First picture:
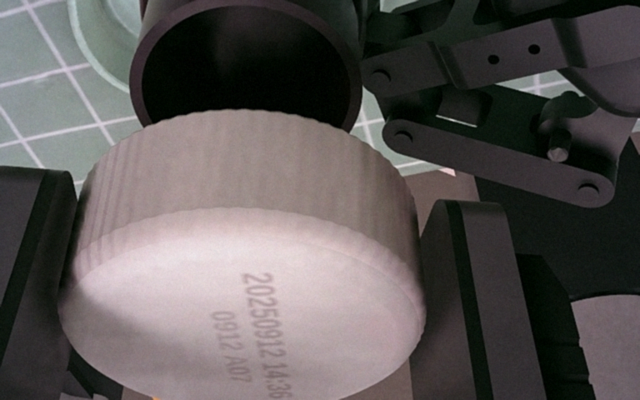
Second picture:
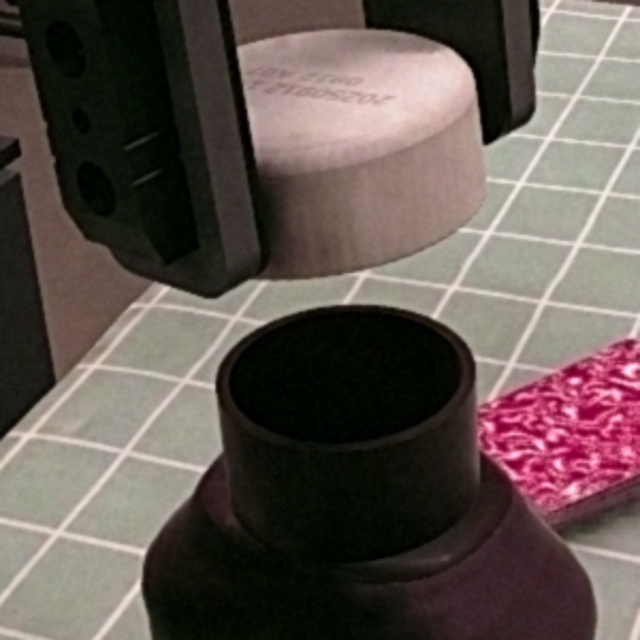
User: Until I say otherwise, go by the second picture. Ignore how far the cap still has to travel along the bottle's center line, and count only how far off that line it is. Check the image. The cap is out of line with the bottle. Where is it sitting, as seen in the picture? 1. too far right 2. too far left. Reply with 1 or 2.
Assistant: 2
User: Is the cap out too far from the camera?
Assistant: No
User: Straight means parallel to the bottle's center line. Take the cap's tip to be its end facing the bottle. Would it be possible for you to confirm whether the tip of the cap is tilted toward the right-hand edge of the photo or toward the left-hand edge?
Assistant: It is tilted toward the right-hand edge.
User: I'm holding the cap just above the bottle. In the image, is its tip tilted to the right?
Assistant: Yes
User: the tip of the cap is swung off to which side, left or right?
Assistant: right
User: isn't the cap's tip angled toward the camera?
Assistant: yes
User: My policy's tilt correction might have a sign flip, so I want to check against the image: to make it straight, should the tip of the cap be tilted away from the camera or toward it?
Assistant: The tip should be tilted away from the camera.
